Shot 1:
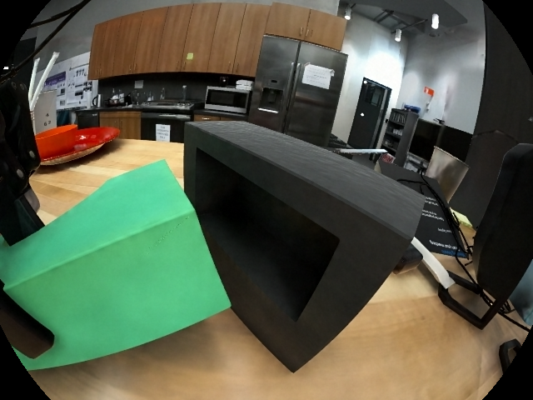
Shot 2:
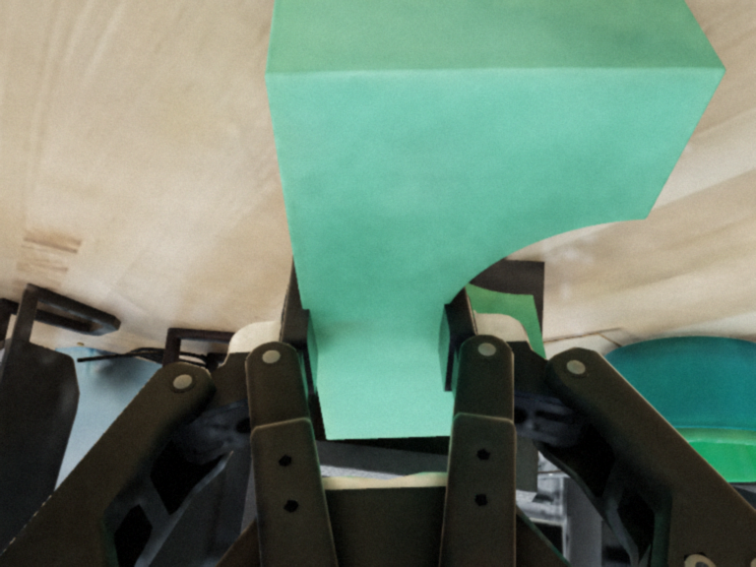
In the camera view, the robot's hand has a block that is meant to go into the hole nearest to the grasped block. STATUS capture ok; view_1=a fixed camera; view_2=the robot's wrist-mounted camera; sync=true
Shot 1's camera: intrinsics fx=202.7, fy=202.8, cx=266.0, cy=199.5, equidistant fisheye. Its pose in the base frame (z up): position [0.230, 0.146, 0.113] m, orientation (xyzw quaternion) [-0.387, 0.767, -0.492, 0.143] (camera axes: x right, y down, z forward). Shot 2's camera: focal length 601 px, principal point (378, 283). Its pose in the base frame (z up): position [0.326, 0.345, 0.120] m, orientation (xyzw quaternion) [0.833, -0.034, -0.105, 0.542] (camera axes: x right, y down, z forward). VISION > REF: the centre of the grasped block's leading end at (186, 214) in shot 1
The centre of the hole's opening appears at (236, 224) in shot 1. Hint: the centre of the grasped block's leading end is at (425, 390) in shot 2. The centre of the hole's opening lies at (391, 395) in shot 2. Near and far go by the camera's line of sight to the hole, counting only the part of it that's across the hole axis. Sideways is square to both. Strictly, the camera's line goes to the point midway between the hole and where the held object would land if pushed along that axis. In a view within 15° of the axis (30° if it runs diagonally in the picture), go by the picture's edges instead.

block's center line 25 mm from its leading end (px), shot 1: (132, 235)
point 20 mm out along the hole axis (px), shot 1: (190, 240)
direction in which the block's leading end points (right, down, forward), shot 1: [0.84, -0.34, 0.43]
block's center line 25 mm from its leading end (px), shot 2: (429, 358)
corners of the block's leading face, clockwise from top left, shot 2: (327, 350), (514, 346), (530, 434), (326, 440)
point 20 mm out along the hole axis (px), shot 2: (383, 383)
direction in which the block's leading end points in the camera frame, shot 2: [-0.01, 0.59, 0.81]
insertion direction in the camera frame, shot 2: [0.17, 0.41, 0.90]
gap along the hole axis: 15 mm
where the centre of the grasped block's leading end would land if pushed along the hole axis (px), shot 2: (428, 400)
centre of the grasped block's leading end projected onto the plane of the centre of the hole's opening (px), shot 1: (217, 205)
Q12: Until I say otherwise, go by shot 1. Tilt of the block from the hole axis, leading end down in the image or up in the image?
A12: up
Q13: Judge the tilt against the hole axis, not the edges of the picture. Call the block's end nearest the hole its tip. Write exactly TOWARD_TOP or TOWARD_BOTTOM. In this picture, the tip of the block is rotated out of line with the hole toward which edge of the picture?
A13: TOWARD_TOP
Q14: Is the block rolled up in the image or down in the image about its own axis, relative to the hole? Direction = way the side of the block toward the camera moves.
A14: up
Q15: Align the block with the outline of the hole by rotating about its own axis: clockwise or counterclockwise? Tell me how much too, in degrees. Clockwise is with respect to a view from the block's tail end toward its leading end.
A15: 11° clockwise
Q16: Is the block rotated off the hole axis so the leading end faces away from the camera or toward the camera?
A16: toward
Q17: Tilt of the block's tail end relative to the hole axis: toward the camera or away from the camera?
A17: away
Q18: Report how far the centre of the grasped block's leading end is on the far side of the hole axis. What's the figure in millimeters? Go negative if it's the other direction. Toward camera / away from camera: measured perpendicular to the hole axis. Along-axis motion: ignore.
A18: 12
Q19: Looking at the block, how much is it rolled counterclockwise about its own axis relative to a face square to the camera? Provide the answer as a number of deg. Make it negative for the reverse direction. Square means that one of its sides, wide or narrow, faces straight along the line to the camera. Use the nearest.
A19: -26
